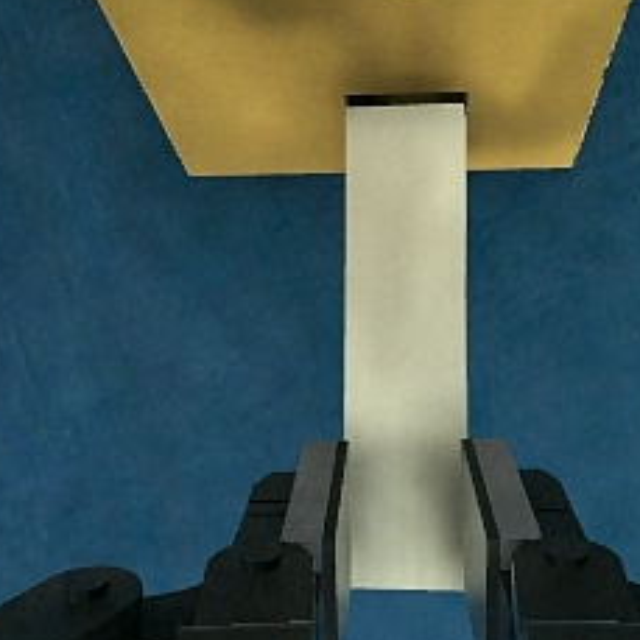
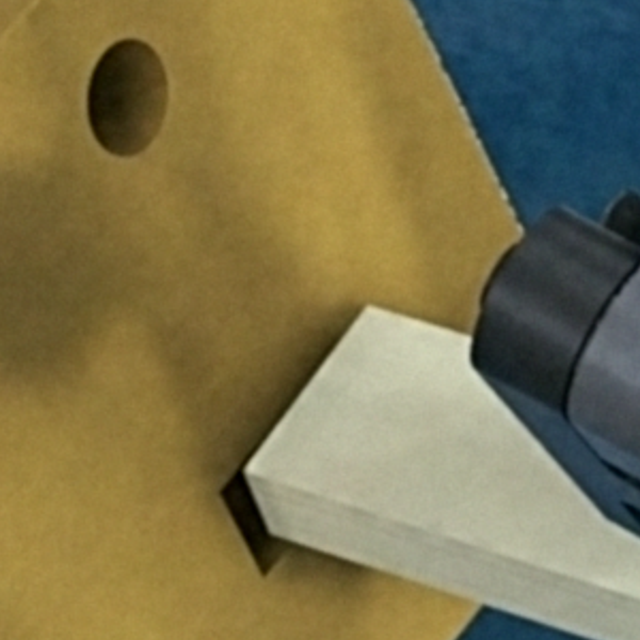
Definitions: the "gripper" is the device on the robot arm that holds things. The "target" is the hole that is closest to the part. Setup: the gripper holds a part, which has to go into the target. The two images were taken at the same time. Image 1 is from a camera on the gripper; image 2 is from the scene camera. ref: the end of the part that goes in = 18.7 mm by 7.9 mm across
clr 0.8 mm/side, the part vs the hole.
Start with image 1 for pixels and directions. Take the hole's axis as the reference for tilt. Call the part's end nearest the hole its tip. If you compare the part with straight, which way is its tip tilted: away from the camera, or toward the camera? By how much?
Toward the camera, 11 degrees
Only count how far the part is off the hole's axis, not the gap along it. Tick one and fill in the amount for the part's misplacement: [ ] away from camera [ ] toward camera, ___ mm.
Toward camera, 4.0 mm
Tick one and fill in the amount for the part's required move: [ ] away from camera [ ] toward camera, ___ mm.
Away from camera, 4.0 mm
